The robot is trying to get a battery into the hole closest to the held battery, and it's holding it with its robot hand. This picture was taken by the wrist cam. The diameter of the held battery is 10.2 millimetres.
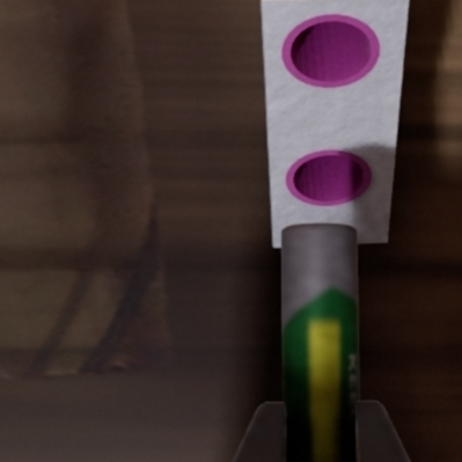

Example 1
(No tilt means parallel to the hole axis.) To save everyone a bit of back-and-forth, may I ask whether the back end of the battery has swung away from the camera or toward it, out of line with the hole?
Away

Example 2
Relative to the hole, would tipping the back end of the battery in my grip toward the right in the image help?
Yes

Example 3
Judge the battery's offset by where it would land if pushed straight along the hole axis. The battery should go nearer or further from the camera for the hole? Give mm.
Nearer, 5 mm.

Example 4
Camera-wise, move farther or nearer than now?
Nearer

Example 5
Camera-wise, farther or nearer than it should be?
Farther

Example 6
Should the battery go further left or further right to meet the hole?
right

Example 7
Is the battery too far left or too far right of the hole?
left

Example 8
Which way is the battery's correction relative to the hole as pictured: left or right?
Right
